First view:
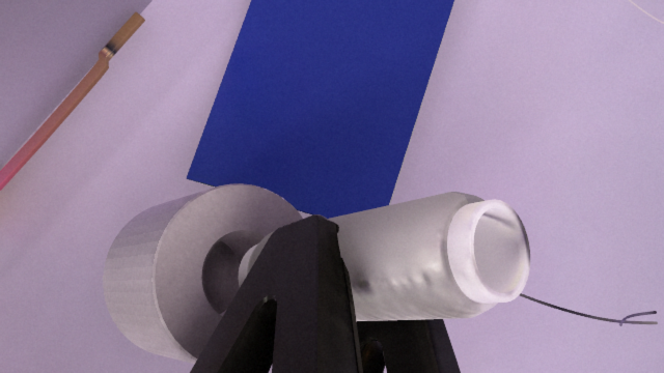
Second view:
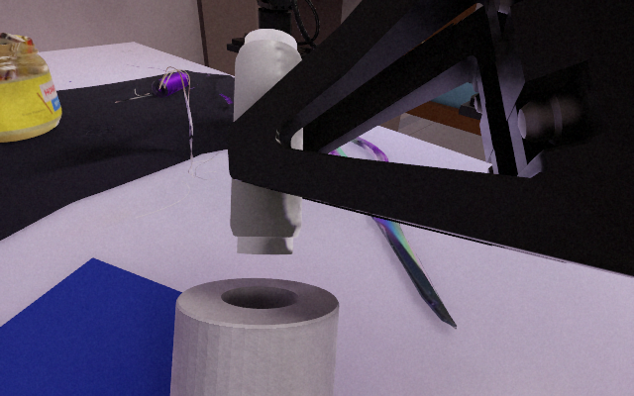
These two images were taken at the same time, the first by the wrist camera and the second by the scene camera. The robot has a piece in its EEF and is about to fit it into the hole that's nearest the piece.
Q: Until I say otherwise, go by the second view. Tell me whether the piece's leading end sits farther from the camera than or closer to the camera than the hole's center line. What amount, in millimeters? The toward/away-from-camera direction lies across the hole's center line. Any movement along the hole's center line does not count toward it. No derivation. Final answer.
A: Closer, 0.4 mm
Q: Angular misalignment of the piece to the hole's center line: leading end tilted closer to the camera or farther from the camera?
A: Closer
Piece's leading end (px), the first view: [267, 277]
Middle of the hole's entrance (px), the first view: [244, 275]
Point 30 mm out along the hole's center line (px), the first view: [317, 273]
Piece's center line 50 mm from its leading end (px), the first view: [456, 254]
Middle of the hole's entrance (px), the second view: [260, 296]
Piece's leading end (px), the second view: [265, 253]
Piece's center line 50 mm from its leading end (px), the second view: [269, 69]
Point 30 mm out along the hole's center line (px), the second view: [268, 181]
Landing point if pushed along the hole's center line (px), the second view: [262, 296]
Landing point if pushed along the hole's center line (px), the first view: [243, 278]
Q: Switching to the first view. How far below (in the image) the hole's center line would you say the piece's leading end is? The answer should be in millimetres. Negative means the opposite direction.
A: +0.5
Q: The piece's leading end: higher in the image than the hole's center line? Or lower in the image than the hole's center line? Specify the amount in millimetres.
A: Lower, 0.5 mm
